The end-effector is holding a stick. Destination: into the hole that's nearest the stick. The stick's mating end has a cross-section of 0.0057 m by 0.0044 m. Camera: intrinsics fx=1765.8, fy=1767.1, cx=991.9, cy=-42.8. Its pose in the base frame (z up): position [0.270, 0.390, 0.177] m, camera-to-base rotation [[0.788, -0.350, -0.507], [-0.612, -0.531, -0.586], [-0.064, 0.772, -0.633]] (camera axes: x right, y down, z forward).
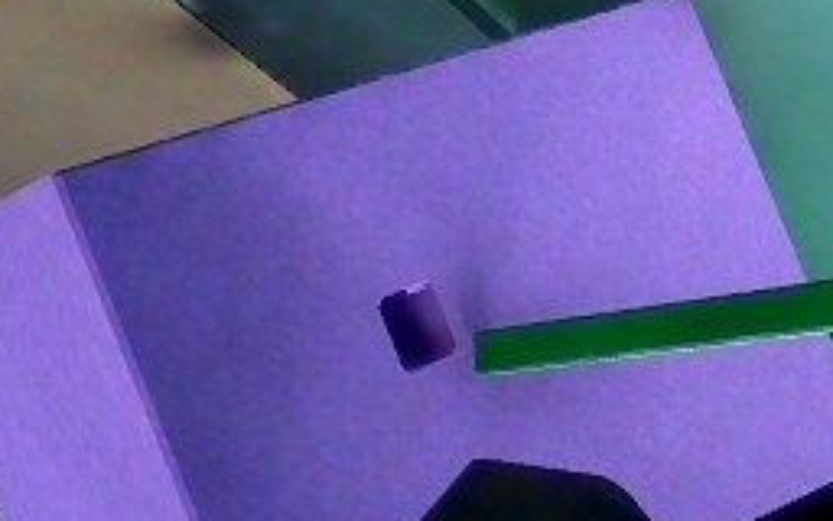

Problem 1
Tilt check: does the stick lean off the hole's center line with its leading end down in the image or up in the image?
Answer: Up
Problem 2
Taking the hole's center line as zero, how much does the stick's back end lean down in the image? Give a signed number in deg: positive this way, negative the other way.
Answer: 8
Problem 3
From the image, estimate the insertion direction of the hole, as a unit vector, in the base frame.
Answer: [-1.00, 0.00, 0.00]
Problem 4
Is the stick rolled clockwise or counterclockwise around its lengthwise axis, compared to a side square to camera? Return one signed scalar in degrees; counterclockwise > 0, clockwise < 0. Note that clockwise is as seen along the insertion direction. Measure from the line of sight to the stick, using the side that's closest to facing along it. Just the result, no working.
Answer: -4
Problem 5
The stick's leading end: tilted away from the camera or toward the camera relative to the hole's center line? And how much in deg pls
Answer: 2° away
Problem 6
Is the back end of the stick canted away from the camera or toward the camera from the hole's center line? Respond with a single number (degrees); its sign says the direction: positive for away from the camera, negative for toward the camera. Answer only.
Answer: -2
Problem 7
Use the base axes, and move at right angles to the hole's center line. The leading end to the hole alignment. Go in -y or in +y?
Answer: +y
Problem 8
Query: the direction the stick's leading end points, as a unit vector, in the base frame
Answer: [-0.99, 0.06, -0.13]
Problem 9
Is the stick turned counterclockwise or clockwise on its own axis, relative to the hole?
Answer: Clockwise
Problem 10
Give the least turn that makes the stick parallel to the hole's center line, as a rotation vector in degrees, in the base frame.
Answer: [0, 7, 4]
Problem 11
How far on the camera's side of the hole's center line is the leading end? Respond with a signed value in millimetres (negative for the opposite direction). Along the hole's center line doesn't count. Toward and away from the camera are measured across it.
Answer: -6.6
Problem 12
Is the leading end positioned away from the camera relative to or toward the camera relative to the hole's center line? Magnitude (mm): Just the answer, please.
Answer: 6.6 mm away
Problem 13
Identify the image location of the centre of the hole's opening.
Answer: (417, 326)
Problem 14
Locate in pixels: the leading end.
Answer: (486, 352)
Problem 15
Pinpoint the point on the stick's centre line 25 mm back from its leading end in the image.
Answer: (618, 334)
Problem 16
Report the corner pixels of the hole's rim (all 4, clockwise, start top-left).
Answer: (375, 301), (429, 277), (458, 350), (406, 376)
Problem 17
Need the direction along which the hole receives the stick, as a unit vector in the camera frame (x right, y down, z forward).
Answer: [-0.79, 0.35, 0.51]
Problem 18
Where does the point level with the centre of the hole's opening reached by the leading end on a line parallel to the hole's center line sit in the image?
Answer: (472, 358)
